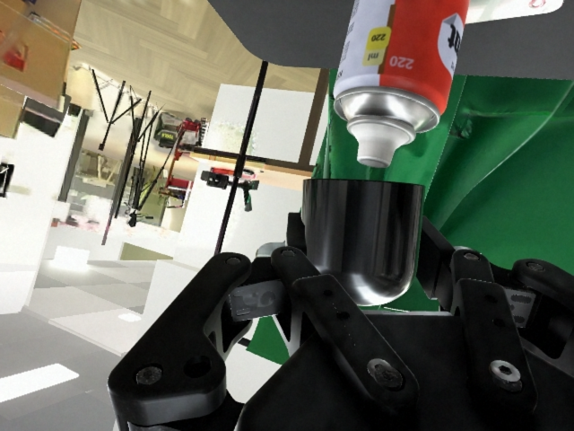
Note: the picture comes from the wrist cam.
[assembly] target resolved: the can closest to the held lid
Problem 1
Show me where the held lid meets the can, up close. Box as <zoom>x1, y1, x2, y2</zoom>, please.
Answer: <zoom>260, 140, 450, 330</zoom>
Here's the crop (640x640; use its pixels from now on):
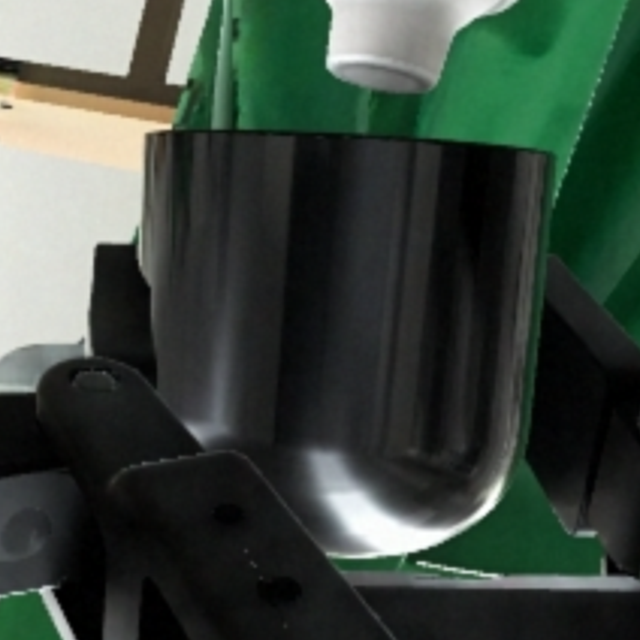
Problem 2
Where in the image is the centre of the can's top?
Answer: x=379, y=79
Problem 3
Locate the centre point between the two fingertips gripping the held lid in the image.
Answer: x=311, y=297
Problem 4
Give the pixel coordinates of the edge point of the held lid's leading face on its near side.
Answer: x=349, y=132
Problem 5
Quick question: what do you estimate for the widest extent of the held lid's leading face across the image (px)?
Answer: 413 px
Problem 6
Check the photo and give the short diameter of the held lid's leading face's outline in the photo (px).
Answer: 22 px
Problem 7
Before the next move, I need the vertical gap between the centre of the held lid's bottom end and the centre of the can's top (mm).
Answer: 12 mm
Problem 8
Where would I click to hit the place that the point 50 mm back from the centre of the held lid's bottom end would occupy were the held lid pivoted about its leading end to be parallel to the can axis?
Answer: x=258, y=512
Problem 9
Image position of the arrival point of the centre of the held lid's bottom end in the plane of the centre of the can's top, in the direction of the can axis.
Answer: x=363, y=59
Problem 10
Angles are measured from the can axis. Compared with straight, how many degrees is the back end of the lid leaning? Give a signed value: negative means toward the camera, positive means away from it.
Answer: +8°
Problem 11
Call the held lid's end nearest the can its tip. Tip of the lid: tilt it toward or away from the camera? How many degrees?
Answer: Away, 8°
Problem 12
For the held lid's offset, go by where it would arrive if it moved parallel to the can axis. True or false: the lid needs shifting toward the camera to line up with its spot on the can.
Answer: False
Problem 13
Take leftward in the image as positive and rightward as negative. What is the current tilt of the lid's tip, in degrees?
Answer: 9°
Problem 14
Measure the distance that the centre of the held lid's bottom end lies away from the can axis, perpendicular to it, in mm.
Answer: 10 mm
